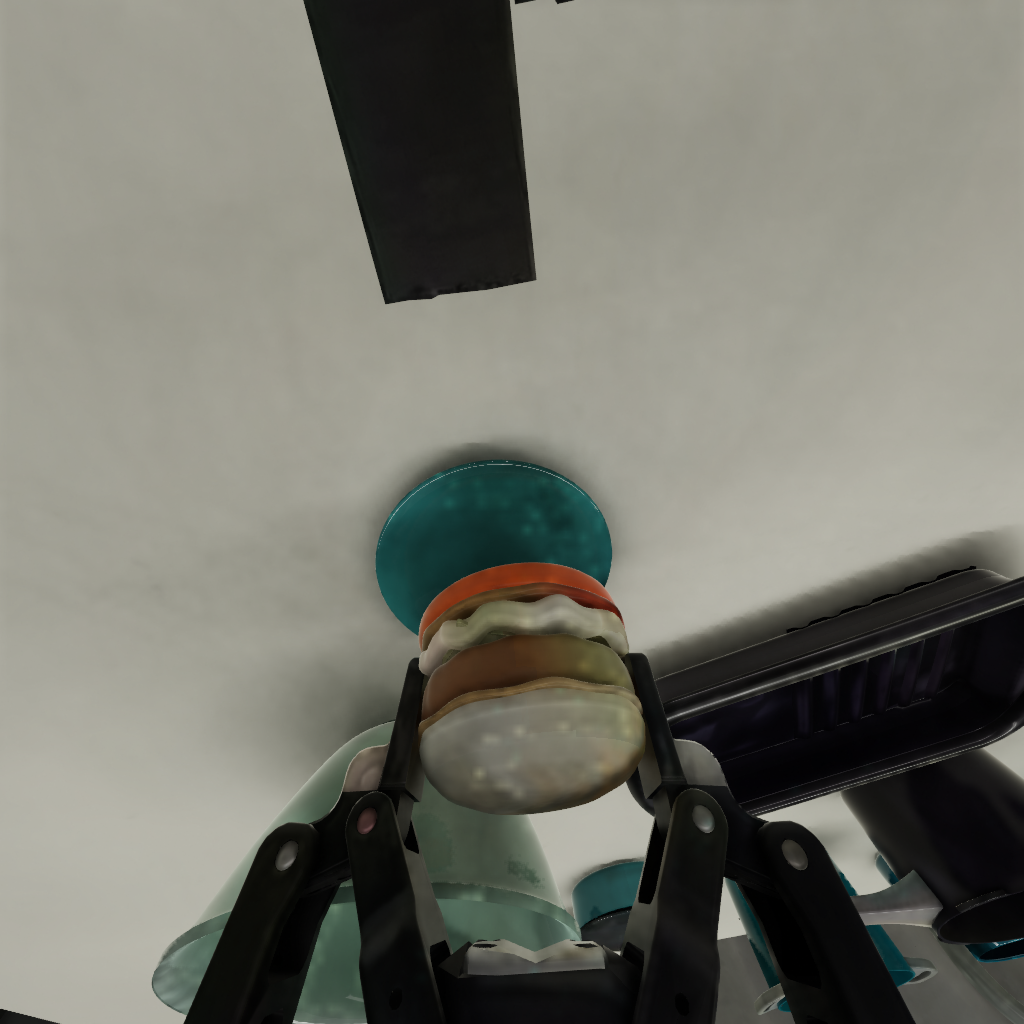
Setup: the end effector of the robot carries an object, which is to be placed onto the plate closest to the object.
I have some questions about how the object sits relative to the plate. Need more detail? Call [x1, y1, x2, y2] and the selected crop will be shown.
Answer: [290, 370, 870, 950]
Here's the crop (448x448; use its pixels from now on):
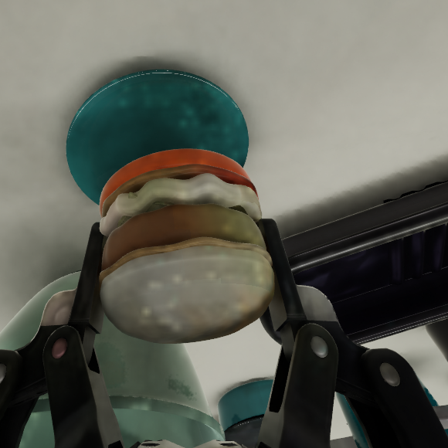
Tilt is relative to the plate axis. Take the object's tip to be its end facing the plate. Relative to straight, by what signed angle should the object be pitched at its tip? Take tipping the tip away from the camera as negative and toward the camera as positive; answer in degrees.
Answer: -14°
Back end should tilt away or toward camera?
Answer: toward
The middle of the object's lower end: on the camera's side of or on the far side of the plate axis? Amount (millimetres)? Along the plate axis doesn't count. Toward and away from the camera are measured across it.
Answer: far side, 12.6 mm
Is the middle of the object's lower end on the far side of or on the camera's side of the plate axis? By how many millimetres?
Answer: far side, 12.6 mm
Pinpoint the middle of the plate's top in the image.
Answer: (160, 157)
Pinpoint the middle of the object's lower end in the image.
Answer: (175, 193)
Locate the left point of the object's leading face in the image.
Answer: (105, 201)
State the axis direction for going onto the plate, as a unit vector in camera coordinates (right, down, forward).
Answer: [-0.08, -0.44, 0.89]
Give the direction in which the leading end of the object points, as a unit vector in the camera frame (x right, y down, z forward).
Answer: [-0.10, -0.65, 0.75]
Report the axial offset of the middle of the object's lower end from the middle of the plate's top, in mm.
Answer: 15.9 mm
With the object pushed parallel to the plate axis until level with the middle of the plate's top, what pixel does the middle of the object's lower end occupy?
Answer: (173, 173)
